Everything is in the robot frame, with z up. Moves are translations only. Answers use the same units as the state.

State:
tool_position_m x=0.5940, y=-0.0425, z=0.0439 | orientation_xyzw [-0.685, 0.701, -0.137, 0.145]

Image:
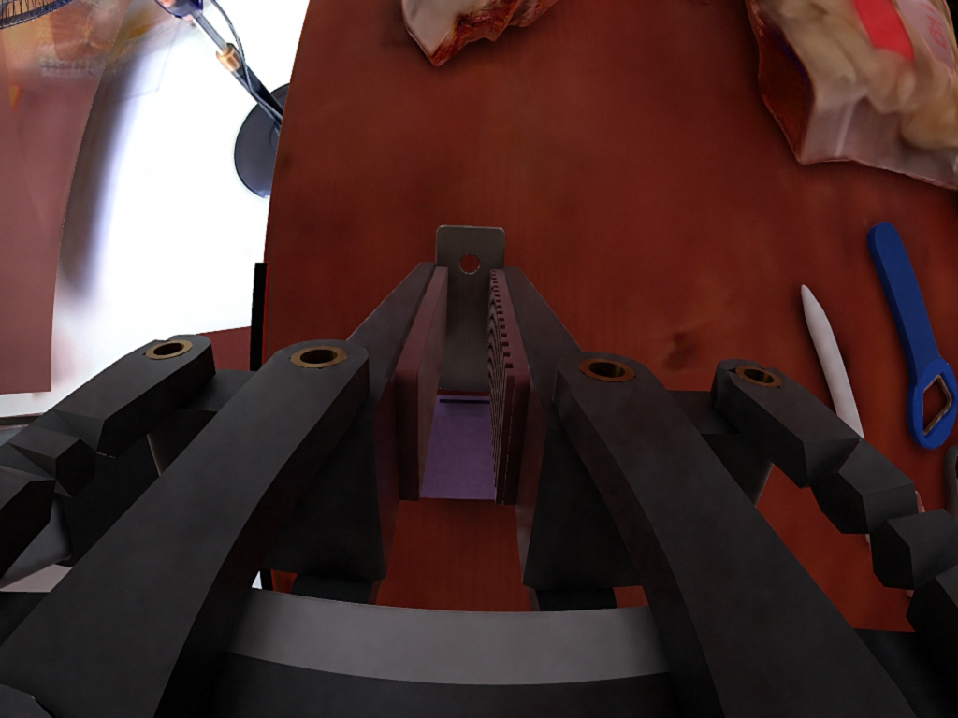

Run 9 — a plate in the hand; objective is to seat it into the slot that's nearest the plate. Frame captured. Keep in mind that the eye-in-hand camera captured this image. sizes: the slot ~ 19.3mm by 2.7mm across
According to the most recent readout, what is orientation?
[-0.685, 0.701, -0.137, 0.145]
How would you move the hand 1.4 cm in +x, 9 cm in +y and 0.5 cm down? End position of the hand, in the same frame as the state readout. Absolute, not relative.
x=0.6080, y=0.0475, z=0.0389
